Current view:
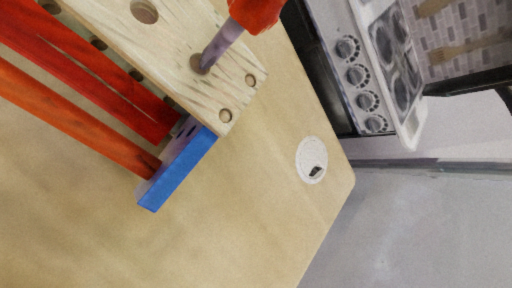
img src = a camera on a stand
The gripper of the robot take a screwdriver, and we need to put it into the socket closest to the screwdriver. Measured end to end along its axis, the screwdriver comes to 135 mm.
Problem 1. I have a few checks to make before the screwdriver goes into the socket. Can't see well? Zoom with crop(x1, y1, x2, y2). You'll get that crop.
crop(140, 20, 240, 120)
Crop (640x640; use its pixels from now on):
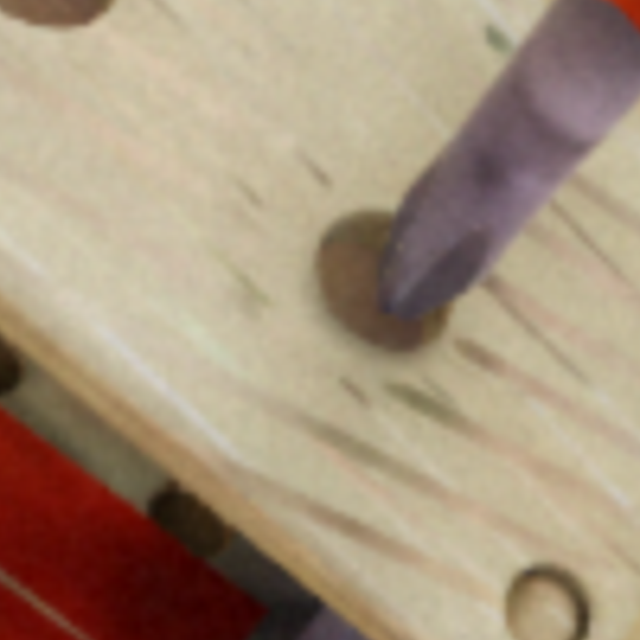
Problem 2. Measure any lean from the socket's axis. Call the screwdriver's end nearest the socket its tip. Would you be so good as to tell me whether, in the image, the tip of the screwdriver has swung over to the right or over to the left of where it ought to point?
It has swung 3° over to the left.
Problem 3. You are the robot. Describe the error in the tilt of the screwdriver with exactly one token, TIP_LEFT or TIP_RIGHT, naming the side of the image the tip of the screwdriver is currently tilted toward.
TIP_LEFT
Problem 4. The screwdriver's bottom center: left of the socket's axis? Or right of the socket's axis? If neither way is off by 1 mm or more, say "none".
none
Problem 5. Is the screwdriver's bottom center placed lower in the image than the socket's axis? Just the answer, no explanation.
yes
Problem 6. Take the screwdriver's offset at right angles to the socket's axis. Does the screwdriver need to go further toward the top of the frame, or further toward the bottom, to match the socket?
Further toward the top
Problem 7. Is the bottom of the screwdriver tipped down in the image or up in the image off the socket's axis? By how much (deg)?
down, 7 deg
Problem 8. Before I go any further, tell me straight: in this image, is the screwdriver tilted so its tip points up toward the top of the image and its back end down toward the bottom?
No
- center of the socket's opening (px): (387, 279)
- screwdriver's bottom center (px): (392, 300)
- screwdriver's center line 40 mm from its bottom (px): (584, 66)
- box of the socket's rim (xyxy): [317, 208, 453, 349]
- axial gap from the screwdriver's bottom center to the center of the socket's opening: 1 mm
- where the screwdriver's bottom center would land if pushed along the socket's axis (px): (388, 305)
